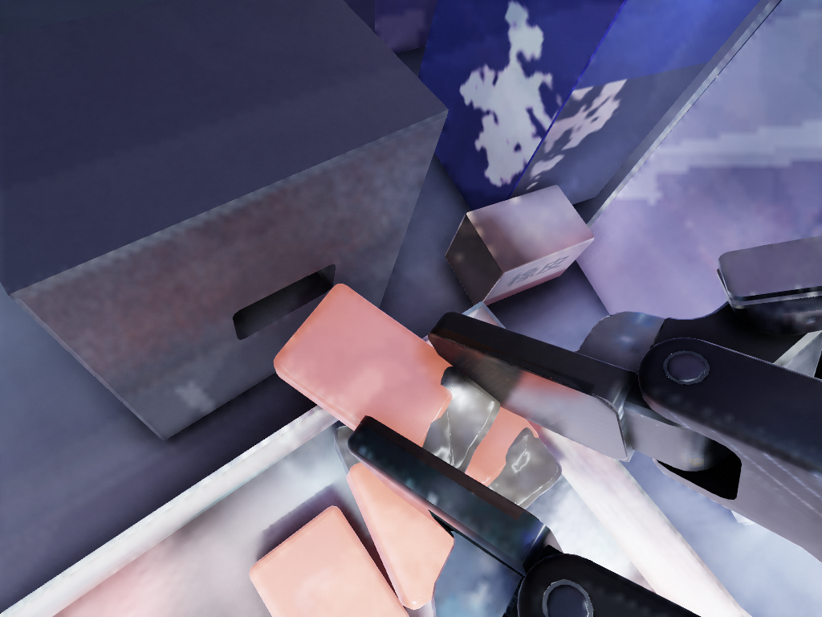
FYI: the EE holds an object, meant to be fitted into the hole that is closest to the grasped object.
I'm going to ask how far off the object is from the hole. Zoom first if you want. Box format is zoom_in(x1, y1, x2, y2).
zoom_in(60, 127, 550, 617)
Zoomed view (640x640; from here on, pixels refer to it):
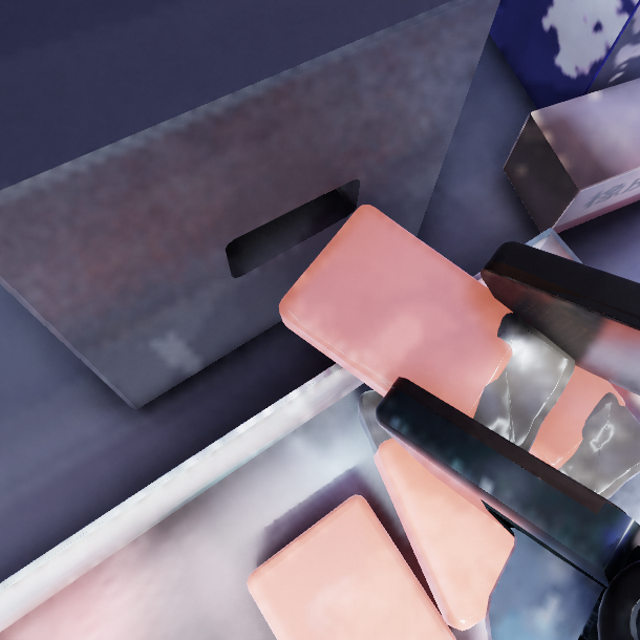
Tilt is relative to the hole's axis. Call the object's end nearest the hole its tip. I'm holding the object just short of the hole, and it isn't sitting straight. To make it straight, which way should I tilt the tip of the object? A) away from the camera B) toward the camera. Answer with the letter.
A
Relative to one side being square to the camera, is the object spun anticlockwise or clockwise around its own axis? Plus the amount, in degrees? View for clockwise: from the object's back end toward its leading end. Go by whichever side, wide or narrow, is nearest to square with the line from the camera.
Clockwise, 12.1 degrees
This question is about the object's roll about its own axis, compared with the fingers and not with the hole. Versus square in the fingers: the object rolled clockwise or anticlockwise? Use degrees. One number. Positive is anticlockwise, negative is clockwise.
-0.4
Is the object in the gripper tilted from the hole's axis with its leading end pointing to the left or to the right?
Left
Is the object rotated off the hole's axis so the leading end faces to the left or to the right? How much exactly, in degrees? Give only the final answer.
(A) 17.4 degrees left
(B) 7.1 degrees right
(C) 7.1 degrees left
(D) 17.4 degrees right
A
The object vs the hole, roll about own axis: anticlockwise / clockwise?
Anticlockwise
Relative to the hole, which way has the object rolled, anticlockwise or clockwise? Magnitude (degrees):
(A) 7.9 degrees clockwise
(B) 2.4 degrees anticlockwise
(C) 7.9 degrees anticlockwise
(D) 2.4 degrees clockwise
C
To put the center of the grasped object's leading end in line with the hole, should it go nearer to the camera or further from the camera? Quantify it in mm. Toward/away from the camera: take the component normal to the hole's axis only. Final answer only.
Nearer, 1 mm
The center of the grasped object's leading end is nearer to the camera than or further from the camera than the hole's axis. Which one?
Further
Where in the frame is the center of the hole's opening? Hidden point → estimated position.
(296, 226)
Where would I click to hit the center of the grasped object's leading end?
(321, 258)
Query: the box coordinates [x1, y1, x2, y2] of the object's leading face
[273, 200, 364, 318]
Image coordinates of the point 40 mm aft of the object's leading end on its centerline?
(526, 405)
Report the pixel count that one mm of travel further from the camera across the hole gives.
2.5
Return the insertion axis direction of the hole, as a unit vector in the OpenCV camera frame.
[-0.62, -0.75, 0.24]
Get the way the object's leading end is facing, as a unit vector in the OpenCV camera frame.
[-0.81, -0.58, 0.02]
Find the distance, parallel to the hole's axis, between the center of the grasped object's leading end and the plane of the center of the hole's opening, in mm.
7 mm
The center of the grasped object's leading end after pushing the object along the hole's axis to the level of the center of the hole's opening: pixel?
(298, 228)
